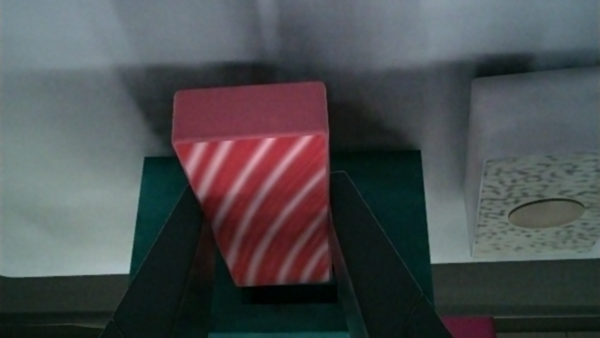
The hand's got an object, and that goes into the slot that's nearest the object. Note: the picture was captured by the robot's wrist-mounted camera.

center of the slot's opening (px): (289, 283)
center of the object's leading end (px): (283, 266)
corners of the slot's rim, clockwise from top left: (242, 264), (337, 263), (338, 303), (240, 304)
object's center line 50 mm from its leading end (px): (264, 180)
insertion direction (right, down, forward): [0.07, 0.45, 0.89]
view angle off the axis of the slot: 17°
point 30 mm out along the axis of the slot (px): (278, 245)
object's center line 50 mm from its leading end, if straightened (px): (260, 185)
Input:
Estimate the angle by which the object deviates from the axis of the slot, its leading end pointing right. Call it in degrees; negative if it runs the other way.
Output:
-1
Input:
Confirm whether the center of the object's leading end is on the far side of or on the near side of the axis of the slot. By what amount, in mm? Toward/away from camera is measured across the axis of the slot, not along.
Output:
far side, 3.2 mm
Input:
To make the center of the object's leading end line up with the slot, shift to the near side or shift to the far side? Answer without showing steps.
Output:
near side
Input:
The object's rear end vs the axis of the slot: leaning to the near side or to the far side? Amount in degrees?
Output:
far side, 1°
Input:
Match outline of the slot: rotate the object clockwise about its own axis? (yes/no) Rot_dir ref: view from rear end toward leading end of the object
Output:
yes
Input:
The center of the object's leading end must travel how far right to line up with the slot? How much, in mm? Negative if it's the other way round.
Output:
0.4
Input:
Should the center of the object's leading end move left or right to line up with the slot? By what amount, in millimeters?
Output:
right, 0.4 mm
